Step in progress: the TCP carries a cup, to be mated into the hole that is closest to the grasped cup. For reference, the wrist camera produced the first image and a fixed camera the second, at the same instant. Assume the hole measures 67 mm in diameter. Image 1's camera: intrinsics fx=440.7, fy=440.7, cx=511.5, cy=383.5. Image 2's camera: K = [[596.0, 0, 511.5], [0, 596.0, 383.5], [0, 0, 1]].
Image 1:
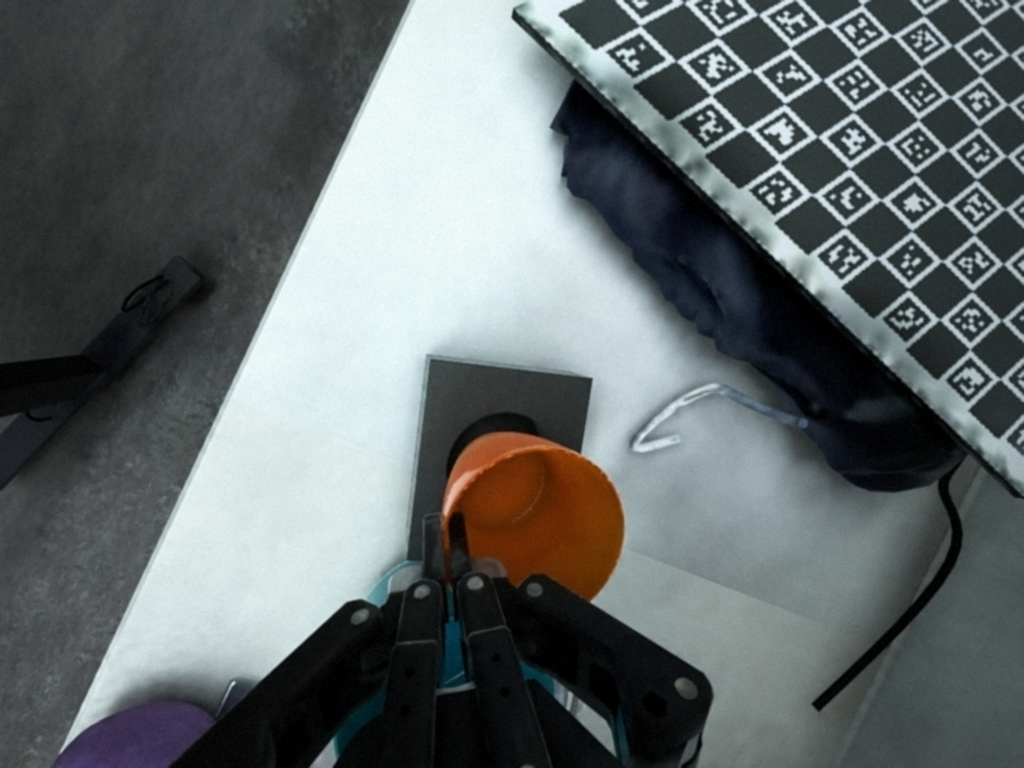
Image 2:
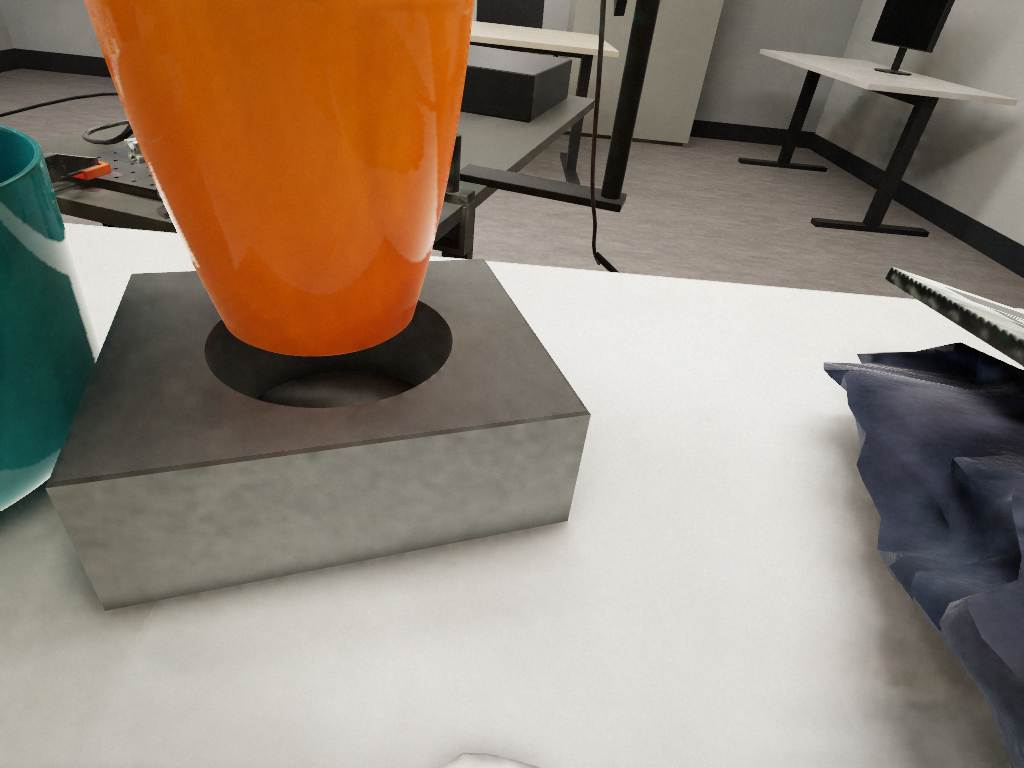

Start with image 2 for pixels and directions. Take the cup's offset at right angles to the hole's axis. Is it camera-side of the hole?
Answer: No.

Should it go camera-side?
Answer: Yes.

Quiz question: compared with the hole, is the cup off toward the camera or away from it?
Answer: Away from it

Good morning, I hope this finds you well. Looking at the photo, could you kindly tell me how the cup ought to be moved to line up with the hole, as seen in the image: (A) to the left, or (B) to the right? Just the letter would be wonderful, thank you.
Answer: B

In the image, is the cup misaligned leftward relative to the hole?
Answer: Yes
